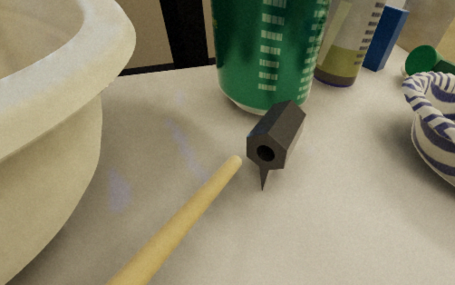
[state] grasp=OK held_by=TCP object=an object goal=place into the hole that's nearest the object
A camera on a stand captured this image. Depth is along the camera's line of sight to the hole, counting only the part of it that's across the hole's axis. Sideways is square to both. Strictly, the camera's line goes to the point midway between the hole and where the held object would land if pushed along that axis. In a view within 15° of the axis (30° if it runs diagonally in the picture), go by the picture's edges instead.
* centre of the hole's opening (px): (265, 153)
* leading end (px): (236, 160)
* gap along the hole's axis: 12.8 mm
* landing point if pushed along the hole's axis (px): (251, 141)
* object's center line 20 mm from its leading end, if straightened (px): (203, 203)

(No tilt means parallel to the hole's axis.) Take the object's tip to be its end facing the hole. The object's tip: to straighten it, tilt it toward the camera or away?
Toward, by 17°.

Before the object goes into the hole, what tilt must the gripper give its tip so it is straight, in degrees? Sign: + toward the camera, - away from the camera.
+17°

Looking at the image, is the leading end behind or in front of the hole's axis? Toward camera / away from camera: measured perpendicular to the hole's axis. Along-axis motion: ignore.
in front

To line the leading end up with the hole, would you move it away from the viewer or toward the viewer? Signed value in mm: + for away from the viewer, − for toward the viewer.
+1.0
